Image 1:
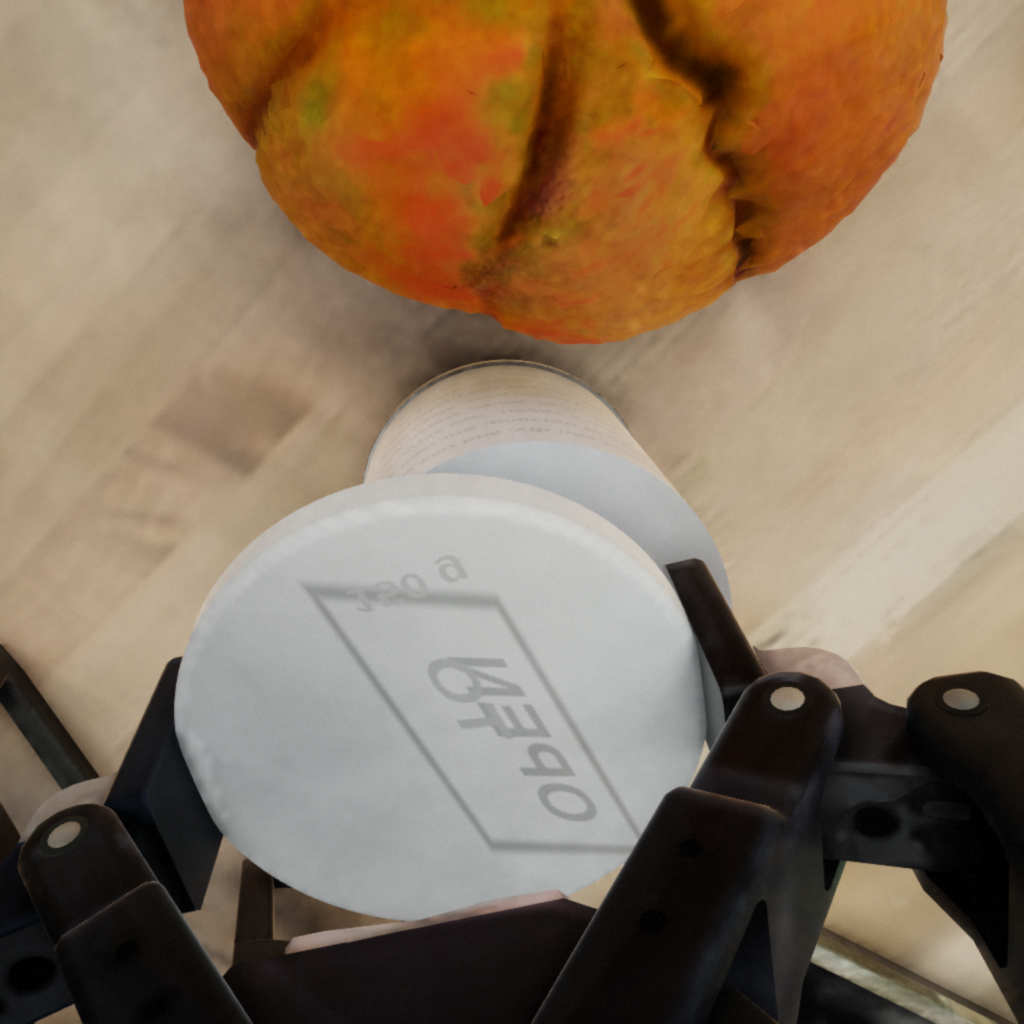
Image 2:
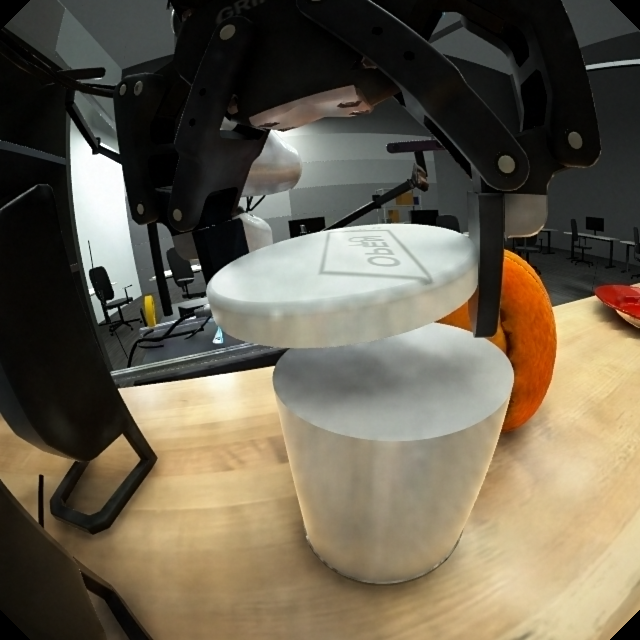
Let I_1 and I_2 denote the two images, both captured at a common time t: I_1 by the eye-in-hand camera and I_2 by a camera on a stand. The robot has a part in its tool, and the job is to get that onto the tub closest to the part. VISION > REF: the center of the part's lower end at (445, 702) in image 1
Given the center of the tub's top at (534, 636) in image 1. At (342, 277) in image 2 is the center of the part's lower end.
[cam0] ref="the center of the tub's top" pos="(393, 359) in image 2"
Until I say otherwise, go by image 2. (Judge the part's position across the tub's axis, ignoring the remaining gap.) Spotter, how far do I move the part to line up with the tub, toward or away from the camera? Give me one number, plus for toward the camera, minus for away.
+7.1 mm
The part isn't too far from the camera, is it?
Yes, it is.
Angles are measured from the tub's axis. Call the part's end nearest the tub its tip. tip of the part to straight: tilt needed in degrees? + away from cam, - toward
-8°
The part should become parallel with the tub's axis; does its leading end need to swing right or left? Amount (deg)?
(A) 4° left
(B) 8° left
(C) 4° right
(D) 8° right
A
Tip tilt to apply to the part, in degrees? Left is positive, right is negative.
+4°
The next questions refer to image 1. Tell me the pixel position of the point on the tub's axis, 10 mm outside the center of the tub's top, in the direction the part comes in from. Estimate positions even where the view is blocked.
(538, 661)
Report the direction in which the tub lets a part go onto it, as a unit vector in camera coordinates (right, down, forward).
[-0.06, -0.30, 0.95]
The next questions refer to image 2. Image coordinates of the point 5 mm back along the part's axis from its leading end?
(339, 261)
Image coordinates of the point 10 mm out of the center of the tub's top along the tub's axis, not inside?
(393, 328)
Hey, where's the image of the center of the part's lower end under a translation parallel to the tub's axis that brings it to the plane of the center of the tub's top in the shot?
(347, 351)
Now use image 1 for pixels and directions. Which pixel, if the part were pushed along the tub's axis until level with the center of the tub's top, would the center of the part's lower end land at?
(446, 635)
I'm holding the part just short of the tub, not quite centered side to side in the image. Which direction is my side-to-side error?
Leftward.
